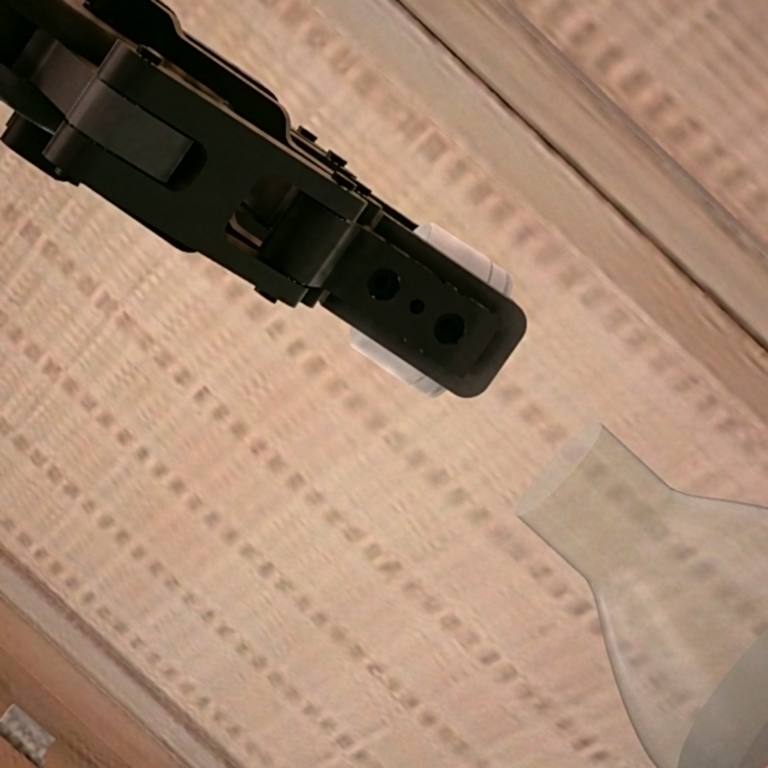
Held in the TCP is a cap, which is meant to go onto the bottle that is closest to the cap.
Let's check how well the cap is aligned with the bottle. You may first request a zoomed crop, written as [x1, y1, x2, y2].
[350, 280, 690, 620]
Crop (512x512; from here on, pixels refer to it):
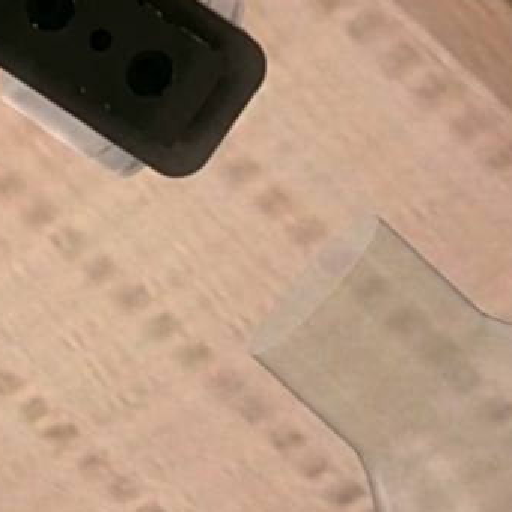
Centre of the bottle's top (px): (313, 284)
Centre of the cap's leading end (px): (180, 85)
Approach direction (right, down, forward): [0.73, 0.67, 0.11]
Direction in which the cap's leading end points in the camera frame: [0.82, 0.54, 0.21]
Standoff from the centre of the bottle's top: 31.3 mm
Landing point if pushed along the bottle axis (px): (343, 235)
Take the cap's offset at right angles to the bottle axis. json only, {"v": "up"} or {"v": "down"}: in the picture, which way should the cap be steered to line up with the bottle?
{"v": "down"}
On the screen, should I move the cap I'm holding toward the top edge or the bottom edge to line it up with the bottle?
bottom
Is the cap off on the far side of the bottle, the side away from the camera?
Yes
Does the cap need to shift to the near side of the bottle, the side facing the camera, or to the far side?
near
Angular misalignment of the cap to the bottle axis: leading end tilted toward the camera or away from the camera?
Away
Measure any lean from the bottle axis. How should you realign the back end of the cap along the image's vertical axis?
Tilt it up
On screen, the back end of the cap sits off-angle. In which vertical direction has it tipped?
Down
